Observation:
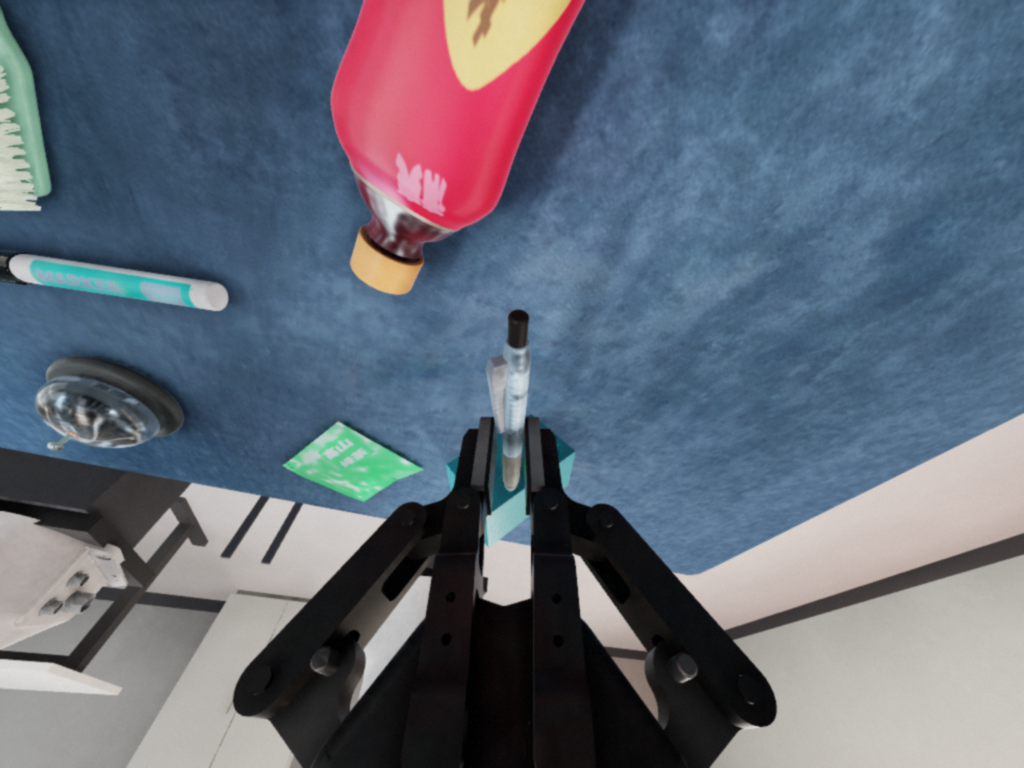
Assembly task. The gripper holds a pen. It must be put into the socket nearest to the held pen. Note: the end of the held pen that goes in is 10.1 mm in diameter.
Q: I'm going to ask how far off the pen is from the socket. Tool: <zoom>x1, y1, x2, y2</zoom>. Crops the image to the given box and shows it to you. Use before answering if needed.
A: <zoom>450, 430, 550, 530</zoom>
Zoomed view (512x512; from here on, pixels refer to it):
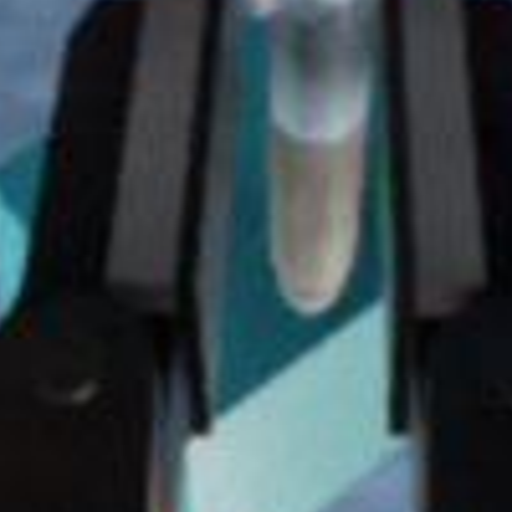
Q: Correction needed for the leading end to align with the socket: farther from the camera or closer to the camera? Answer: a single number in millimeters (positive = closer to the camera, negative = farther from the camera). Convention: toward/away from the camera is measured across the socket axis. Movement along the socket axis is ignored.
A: -9.0
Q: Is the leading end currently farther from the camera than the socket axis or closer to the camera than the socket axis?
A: closer
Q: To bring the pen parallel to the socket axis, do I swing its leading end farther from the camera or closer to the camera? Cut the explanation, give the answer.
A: closer
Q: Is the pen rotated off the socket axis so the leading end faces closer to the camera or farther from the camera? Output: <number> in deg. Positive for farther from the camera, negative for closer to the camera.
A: 11.9
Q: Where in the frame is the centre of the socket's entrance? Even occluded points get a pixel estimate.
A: (310, 249)
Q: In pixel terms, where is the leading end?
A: (310, 296)
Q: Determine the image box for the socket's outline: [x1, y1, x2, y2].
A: [260, 206, 361, 294]
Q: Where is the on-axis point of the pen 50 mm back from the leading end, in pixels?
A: (318, 122)
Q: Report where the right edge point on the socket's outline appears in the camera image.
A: (361, 250)
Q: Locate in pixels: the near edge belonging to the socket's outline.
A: (309, 294)
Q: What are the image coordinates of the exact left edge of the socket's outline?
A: (260, 248)
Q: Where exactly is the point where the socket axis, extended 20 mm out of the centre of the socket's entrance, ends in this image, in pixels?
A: (312, 157)
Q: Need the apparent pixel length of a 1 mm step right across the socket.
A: 7.5
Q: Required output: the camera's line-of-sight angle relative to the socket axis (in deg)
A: 33.5°
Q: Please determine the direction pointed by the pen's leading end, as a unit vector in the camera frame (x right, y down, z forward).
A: [-0.02, 0.62, 0.79]
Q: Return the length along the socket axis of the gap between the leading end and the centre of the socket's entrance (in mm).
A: 3.1 mm
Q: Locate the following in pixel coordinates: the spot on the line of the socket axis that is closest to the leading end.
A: (311, 235)
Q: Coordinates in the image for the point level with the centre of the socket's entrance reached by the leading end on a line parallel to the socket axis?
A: (309, 310)
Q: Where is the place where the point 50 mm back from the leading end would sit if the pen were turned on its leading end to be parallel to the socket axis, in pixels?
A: (315, 38)
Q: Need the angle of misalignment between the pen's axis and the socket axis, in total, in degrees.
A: 11.9°
